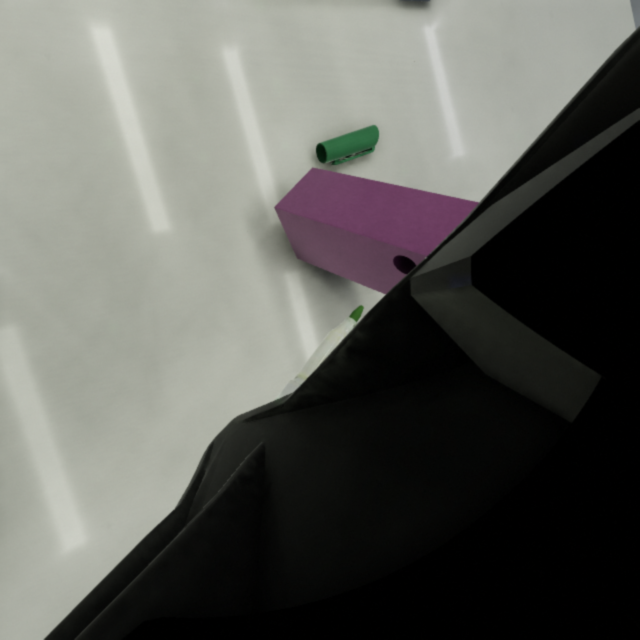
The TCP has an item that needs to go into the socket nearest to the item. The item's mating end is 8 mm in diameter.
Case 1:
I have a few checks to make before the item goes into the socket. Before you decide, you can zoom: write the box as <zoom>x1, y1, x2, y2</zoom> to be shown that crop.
<zoom>300, 200, 490, 390</zoom>
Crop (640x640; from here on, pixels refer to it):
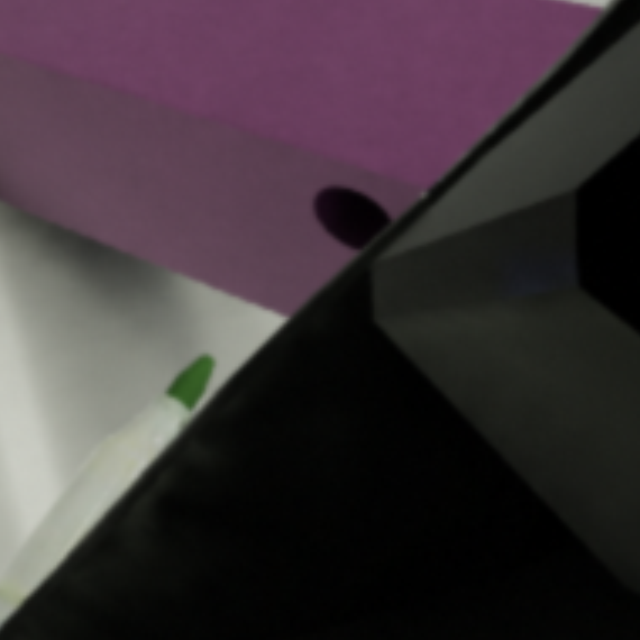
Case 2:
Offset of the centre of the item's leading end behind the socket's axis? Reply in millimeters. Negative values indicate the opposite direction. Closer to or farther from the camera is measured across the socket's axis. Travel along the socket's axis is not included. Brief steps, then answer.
Leading end at [210, 357], socket at [353, 220]
Gap along the axis ≈ 27.2 mm
Pushed straight in, it lands at [340, 177]
Its miss has a component of 27.8 px toward the viewer
Scale that way ≈ 5.24 px/mm
Offset = 27.8 / 5.24 = 5.3 mm
Answer: -5.3
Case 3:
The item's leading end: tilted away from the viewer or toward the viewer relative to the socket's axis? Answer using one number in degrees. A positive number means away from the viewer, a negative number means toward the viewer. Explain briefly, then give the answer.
If it were straight, the item would be seen about 66° from end-on
It's seen about 61° from end-on
Its rear end leans 66 - 61 = 5° toward the viewer, so its leading end points away from the viewer
Answer: 5
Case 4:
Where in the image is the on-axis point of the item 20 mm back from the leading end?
[104, 504]
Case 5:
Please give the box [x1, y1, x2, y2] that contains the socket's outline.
[313, 186, 395, 252]
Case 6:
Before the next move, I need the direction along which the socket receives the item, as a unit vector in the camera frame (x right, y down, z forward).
[0.58, -0.76, 0.31]
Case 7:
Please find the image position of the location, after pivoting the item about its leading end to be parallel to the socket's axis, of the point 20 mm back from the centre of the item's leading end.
[101, 507]
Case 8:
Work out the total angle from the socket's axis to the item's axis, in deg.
4 degrees
